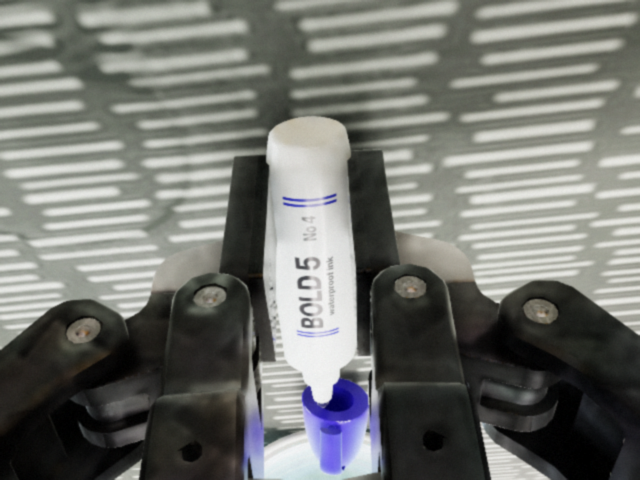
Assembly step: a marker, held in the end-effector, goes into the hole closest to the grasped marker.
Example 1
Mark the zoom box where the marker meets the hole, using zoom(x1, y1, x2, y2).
zoom(260, 350, 360, 450)
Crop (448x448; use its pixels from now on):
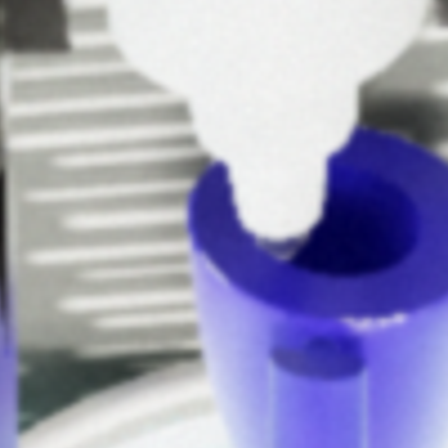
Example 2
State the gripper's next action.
Shift the marker 4.1 mm to the right and 2.9 mm away from the viewer. Then slide it straight in.
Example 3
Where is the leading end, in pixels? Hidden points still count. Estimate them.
[283, 254]
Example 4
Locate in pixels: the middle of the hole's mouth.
[337, 221]
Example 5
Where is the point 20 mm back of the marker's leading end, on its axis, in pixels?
[275, 131]
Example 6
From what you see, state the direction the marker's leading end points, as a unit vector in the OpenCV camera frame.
[0.03, 0.61, 0.79]
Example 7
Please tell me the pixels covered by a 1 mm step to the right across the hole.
13.5
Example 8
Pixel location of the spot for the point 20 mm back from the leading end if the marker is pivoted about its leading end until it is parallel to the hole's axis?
[278, 124]
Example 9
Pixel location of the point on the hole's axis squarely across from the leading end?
[337, 216]
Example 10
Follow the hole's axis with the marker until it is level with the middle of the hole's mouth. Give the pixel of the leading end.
[283, 259]
